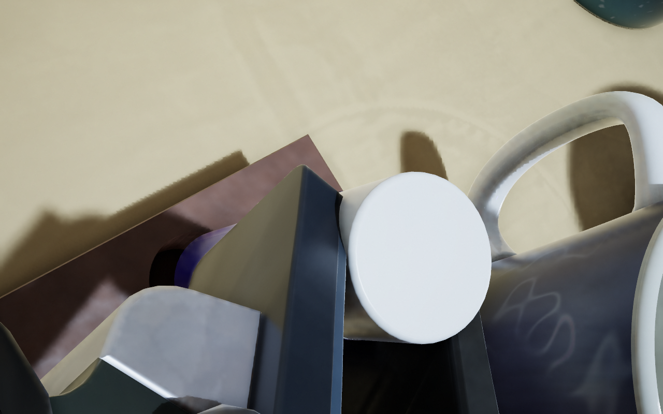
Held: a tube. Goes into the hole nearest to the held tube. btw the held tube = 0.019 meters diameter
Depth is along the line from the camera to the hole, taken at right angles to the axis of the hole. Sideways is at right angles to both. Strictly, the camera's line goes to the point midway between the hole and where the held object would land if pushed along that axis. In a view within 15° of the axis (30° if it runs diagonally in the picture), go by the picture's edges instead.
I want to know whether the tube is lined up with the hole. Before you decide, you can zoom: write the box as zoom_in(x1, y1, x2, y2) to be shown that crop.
zoom_in(110, 80, 440, 410)
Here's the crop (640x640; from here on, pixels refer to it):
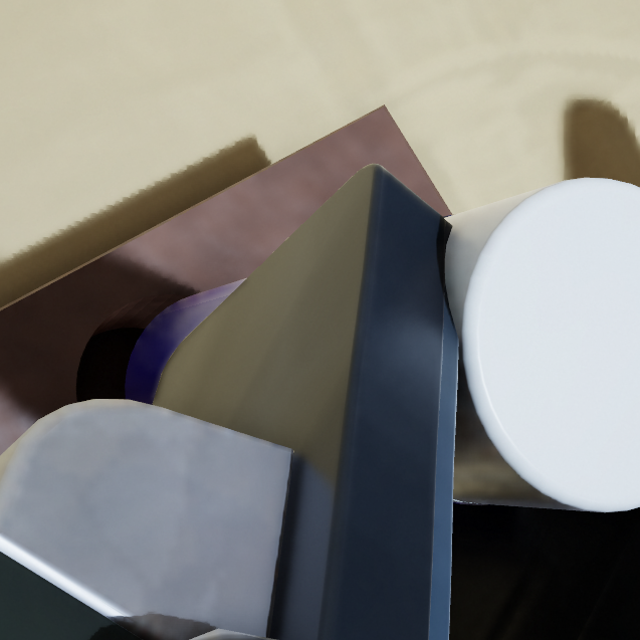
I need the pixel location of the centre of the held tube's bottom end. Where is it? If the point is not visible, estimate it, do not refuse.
(219, 388)
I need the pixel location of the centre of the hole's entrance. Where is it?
(176, 390)
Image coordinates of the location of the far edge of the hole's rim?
(254, 342)
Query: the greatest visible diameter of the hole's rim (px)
200 px
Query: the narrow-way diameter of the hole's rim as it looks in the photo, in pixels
190 px
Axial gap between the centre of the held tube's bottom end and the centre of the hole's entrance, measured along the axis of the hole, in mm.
5.4 mm
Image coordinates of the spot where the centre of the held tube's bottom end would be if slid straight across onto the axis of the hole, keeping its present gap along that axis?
(192, 379)
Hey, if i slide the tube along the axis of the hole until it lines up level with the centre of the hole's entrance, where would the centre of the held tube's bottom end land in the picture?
(201, 398)
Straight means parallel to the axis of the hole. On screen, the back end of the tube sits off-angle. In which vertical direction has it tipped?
Down
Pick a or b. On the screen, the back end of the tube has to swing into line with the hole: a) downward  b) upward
b
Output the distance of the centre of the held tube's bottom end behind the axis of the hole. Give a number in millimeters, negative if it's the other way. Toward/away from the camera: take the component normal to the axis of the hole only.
1.8
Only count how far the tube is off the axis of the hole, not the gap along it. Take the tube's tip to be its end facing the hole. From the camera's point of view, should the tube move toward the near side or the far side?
Toward the near side.
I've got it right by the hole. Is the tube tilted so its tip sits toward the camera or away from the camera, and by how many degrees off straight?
Tip away from the camera, 5°
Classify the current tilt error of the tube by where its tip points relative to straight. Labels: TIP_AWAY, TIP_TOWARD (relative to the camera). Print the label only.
TIP_AWAY
